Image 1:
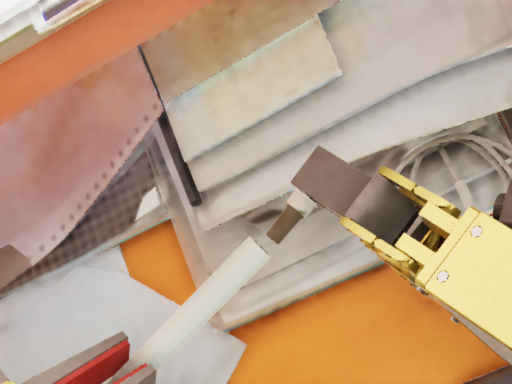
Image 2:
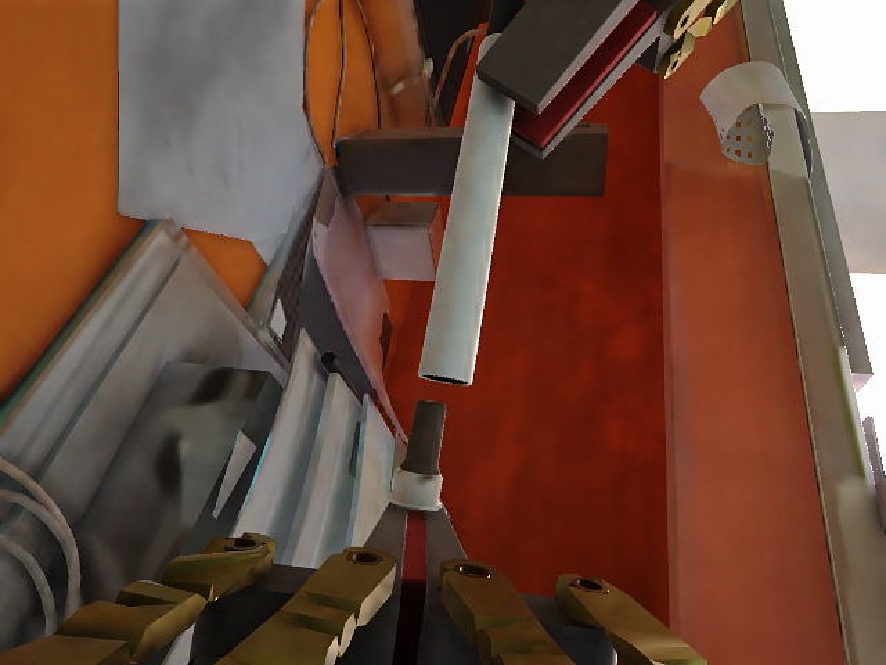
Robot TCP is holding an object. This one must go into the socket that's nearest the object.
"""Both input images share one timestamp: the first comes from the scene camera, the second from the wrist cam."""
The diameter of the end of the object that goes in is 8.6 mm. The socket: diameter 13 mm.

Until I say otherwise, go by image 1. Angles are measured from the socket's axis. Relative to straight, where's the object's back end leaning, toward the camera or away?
It's leaning away from the camera.
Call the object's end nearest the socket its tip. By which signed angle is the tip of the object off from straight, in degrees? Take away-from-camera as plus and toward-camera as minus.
-6°
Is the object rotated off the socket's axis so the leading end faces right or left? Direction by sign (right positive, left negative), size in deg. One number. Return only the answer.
6
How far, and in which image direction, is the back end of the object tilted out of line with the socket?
6° to the left
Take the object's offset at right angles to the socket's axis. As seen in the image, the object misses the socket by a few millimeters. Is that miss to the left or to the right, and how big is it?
To the right, 1.7 mm
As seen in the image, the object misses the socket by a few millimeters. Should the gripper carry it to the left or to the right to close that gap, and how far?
To the left, 1.7 mm
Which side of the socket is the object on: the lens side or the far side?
the far side
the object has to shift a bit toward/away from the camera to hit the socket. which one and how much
toward, 1.8 mm
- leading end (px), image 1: [272, 239]
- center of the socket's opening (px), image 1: [260, 246]
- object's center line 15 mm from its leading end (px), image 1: [290, 216]
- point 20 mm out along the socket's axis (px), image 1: [288, 217]
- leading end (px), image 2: [432, 401]
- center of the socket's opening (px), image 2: [444, 380]
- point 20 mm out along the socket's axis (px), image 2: [432, 453]
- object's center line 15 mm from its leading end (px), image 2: [422, 456]
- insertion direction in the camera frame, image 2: [0.16, -0.96, 0.21]
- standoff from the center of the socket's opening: 6.4 mm
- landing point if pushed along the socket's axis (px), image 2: [435, 378]
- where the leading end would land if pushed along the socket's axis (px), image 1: [263, 248]
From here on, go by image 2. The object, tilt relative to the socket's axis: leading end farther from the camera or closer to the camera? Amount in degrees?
8° closer
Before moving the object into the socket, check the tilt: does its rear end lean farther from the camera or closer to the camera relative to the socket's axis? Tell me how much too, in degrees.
8° farther
